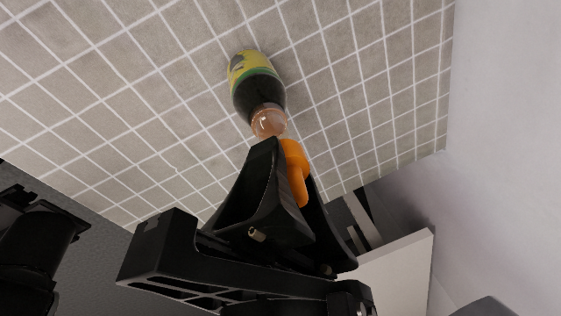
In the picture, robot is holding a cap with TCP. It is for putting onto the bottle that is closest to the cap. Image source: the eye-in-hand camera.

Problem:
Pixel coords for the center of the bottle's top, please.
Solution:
[270, 126]
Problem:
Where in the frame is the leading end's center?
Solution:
[282, 156]
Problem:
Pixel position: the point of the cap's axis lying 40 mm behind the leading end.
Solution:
[298, 198]
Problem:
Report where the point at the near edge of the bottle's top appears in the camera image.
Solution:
[265, 114]
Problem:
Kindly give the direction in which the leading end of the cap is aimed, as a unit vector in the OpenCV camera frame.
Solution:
[-0.24, -0.62, 0.75]
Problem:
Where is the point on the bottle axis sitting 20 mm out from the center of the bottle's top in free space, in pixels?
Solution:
[275, 140]
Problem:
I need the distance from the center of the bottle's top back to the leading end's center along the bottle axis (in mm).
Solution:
43.4 mm
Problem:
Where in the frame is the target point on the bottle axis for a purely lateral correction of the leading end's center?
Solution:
[282, 158]
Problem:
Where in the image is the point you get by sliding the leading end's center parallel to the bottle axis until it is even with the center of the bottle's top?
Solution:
[270, 124]
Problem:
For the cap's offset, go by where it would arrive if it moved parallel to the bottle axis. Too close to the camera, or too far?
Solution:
Too close.
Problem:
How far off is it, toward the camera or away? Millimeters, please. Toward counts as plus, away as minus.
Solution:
+1.9 mm
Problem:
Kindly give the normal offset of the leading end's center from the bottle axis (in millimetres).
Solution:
1.9 mm
